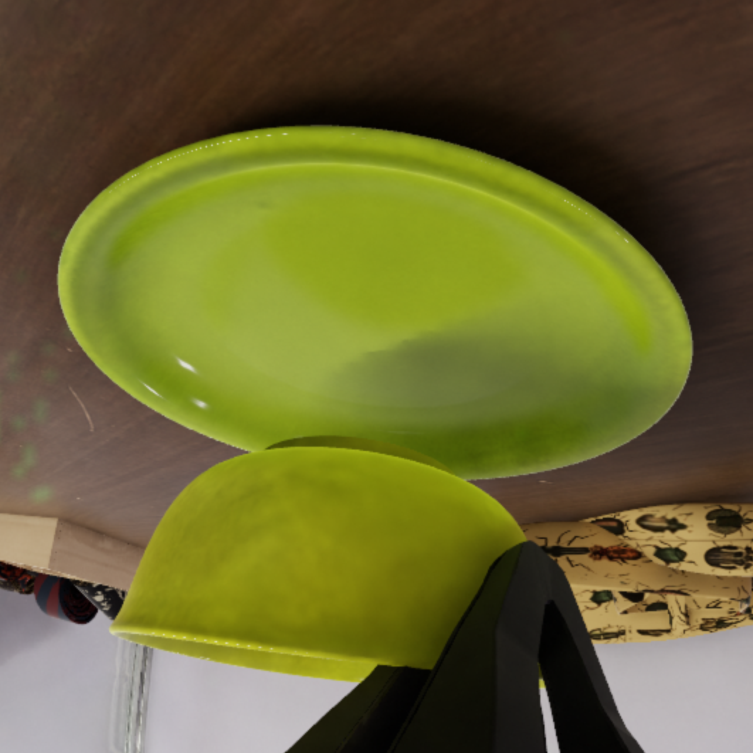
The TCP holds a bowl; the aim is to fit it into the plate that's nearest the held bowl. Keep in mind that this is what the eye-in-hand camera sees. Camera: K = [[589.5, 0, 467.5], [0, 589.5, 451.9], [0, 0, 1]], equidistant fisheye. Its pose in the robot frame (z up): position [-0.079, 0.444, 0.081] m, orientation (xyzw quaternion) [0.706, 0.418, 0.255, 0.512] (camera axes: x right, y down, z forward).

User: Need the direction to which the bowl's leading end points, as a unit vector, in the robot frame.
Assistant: [0.06, -0.06, -1.00]

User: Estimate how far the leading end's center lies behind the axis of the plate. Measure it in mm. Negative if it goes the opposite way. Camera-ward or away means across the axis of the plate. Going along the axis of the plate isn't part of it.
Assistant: 24.2

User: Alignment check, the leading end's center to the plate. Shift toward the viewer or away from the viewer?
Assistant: Toward

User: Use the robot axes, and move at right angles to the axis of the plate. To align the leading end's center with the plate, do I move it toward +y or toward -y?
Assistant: +y

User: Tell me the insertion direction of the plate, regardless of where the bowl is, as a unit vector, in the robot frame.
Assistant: [0.00, 0.00, -1.00]

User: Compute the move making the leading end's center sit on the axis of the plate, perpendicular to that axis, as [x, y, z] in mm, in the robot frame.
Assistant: [-18.8, 15.4, 0.0]

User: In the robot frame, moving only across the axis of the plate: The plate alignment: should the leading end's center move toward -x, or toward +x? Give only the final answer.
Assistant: -x

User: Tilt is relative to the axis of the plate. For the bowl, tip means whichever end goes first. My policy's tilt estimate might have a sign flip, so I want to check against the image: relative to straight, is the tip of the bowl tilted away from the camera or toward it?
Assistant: The tip is tilted away from the camera.

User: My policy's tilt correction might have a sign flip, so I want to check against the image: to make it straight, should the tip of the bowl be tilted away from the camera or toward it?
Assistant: The tip should be tilted toward the camera.
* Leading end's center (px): (357, 482)
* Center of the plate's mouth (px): (363, 382)
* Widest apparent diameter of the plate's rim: 600 px
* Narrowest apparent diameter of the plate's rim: 308 px
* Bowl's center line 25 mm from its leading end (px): (346, 572)
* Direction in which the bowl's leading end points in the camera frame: [0.05, -0.91, 0.42]
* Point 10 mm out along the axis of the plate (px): (357, 421)
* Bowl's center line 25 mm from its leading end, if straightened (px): (346, 574)
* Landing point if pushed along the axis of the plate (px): (365, 421)
